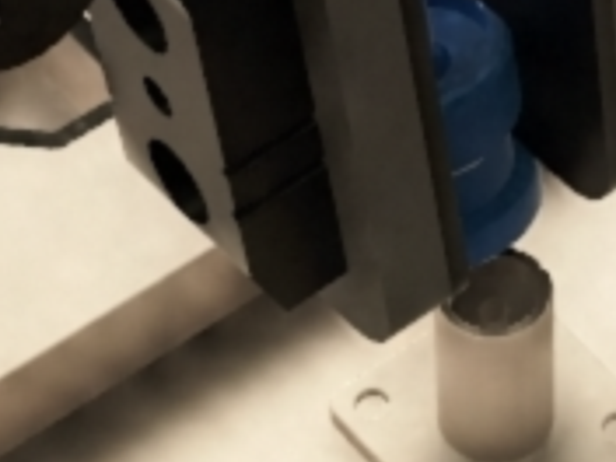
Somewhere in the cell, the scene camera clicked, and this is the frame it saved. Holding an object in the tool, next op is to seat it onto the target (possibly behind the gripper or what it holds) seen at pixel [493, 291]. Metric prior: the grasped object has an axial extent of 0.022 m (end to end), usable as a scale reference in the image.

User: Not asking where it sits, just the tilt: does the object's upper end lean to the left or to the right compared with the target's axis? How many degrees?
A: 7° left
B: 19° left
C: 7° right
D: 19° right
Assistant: A
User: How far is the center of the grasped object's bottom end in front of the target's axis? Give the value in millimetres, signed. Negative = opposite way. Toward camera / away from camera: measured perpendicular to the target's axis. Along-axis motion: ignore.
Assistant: -5.9
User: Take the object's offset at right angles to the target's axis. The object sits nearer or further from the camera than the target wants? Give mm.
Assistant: Further, 5.9 mm.
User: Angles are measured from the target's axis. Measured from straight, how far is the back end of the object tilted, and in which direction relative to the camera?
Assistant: 8°, away from the camera
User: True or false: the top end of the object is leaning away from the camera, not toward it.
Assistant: True
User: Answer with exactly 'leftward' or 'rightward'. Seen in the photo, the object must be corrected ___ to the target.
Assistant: rightward
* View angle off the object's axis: 45°
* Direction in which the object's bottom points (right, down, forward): [0.12, 0.68, 0.73]
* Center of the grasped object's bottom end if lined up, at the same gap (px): (493, 275)
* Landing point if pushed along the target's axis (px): (441, 222)
